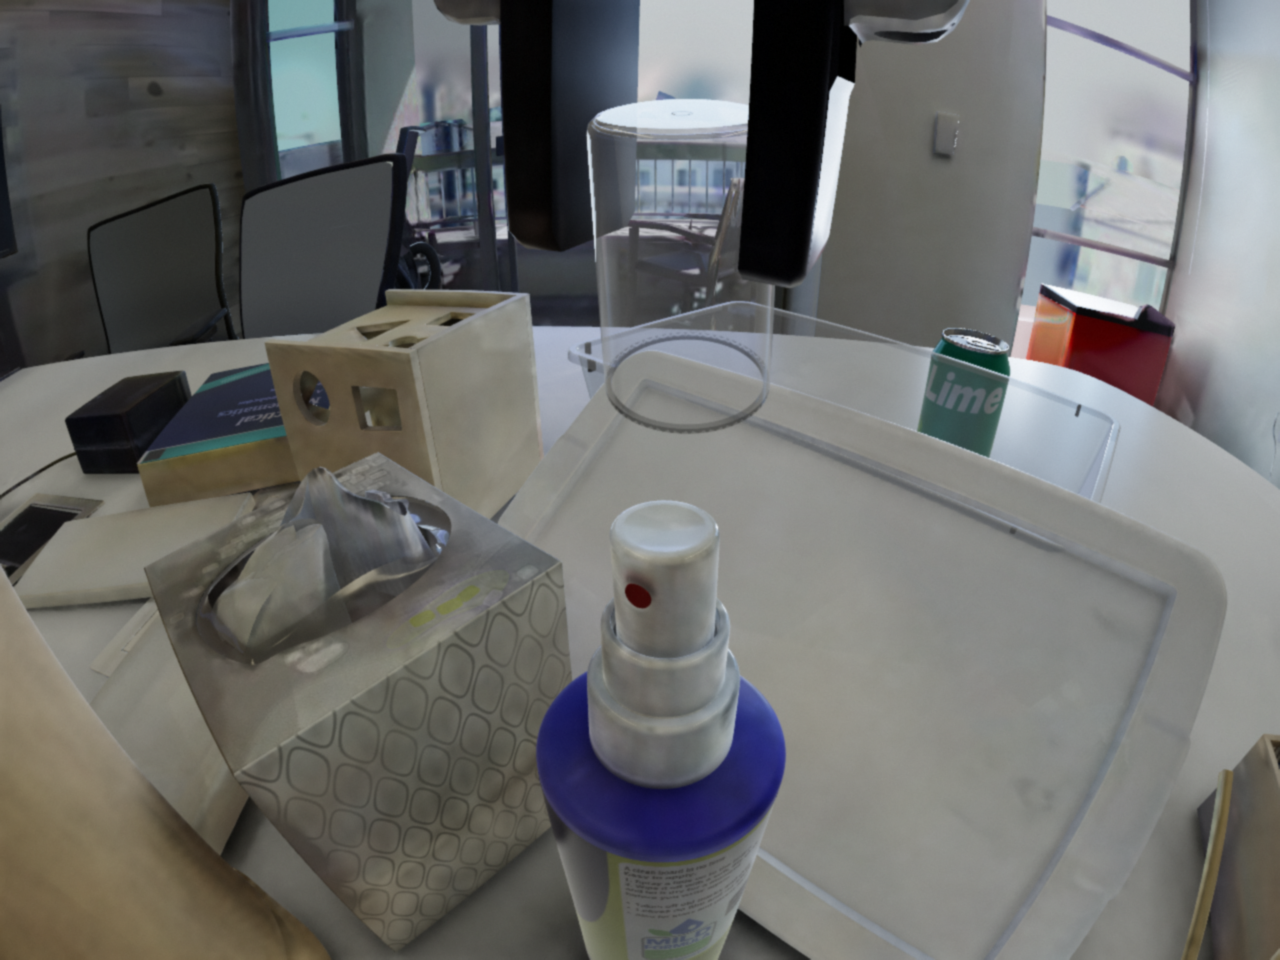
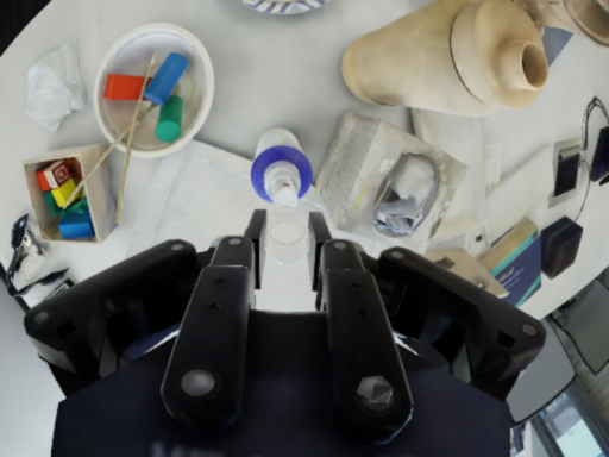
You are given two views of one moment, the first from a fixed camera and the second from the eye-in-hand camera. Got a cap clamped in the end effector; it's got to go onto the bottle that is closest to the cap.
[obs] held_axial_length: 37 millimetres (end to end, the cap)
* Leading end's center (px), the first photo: x=687, y=380
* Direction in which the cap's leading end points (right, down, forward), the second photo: [-0.07, -0.22, 0.97]
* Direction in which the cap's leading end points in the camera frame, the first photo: [0.06, 0.70, 0.71]
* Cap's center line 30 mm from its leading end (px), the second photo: x=287, y=239
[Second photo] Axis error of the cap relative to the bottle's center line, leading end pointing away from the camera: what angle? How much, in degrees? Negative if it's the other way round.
15
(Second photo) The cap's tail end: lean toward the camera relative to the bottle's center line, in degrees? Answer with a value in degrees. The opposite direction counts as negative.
15
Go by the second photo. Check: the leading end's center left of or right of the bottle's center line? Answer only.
Left
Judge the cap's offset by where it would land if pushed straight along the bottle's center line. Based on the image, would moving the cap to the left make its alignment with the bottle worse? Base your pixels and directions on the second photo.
Yes
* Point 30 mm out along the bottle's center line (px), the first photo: x=667, y=324
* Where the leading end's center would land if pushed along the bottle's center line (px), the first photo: x=683, y=500
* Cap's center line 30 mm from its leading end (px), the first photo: x=683, y=170
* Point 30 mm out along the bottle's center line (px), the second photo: x=288, y=220
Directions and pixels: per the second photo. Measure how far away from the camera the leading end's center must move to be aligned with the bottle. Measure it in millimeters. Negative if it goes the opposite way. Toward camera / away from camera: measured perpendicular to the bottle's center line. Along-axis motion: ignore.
-7.7
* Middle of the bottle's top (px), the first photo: x=664, y=526
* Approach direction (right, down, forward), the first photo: [0.01, 0.86, 0.51]
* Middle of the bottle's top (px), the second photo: x=285, y=200
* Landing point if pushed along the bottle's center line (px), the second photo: x=284, y=211
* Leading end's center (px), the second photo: x=286, y=225
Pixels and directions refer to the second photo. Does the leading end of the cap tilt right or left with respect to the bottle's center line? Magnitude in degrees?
Right, 1°
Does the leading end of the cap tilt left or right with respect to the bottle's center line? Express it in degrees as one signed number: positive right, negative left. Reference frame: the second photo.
1
